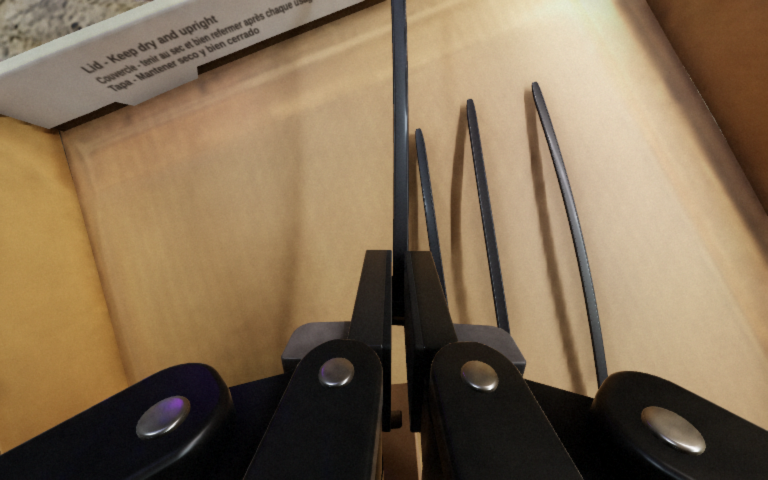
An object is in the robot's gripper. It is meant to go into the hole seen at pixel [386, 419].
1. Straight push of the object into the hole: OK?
Not yet. Swing the object's rear end 6 degrees to the left and 8 degrees nearer to the camera, pivoting on its leading end. Roll it 10 degrees anticlockwise, as seen from its rear end. Move the object 7.2 mm to the left. Then push it straight in.
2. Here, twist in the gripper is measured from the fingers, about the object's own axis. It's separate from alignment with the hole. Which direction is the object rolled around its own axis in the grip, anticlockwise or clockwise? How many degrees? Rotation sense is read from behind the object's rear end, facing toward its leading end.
12 degrees clockwise
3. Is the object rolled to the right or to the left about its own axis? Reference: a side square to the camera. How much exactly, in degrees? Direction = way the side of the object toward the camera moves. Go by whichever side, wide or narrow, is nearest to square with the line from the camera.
10 degrees left
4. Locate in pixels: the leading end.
[399, 324]
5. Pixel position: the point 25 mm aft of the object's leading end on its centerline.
[397, 238]
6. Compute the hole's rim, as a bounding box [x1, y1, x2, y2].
[370, 409, 402, 430]
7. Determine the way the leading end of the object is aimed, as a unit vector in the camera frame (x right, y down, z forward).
[0.02, 1.00, -0.04]
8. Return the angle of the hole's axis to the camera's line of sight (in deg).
50
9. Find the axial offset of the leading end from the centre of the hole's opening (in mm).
28.9
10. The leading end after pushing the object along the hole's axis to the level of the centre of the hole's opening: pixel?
[410, 415]
